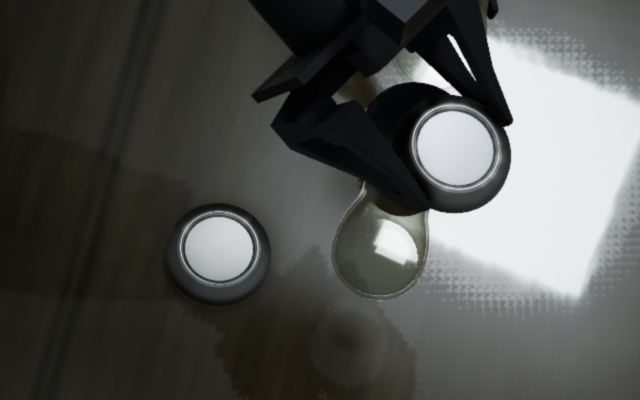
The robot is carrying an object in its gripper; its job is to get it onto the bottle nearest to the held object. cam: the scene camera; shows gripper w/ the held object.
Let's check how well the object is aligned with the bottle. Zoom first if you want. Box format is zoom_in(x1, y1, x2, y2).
zoom_in(310, 30, 580, 300)
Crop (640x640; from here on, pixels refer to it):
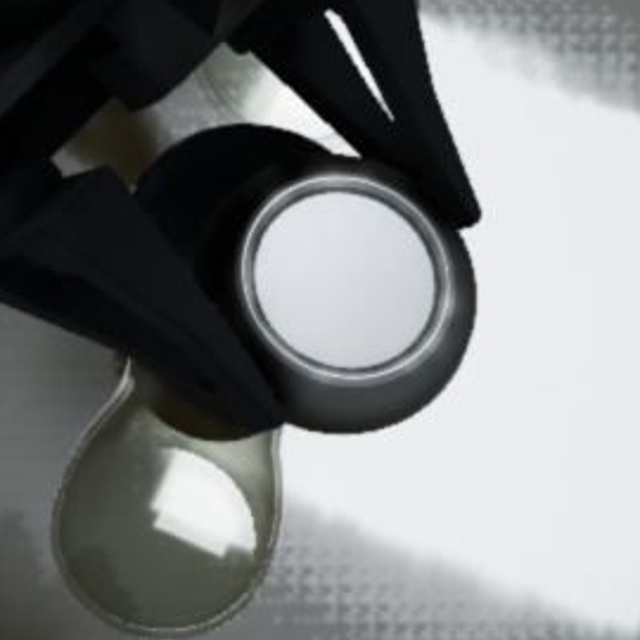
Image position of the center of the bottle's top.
[253, 243]
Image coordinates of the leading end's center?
[332, 297]
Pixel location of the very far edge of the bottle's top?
[292, 128]
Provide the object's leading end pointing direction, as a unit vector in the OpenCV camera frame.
[-0.18, 0.29, 0.94]
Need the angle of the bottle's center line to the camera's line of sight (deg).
24°
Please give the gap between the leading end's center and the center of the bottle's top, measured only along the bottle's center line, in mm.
5.5 mm
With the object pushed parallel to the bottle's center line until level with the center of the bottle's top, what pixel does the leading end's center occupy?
[328, 307]
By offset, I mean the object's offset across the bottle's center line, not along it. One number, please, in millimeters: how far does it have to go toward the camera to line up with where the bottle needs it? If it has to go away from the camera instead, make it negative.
-8.8 mm
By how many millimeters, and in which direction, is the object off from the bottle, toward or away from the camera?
8.8 mm toward the camera
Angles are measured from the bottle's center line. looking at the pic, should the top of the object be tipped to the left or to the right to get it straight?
left
